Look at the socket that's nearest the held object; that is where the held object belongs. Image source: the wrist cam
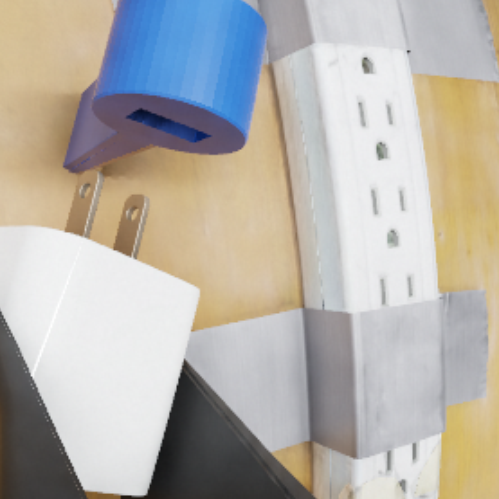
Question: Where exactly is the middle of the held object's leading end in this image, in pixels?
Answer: [117, 183]
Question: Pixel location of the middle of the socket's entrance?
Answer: [168, 126]
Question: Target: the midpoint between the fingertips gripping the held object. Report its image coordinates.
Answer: [60, 317]
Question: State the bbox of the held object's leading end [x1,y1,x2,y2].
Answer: [80, 168, 152, 196]
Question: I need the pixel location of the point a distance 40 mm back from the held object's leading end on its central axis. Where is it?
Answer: [65, 381]
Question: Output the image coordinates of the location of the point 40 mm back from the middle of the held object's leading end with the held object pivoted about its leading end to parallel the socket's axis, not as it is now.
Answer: [66, 381]
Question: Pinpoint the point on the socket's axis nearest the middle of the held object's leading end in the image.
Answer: [152, 192]
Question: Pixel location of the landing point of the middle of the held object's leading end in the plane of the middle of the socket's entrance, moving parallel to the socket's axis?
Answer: [133, 118]
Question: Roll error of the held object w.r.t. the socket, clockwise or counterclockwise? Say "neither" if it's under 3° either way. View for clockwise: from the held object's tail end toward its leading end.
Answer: clockwise
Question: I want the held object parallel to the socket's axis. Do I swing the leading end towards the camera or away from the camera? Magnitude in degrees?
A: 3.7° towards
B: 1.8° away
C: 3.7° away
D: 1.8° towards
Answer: A
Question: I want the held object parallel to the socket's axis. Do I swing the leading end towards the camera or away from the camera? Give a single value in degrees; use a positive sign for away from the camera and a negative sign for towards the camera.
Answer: -3.7
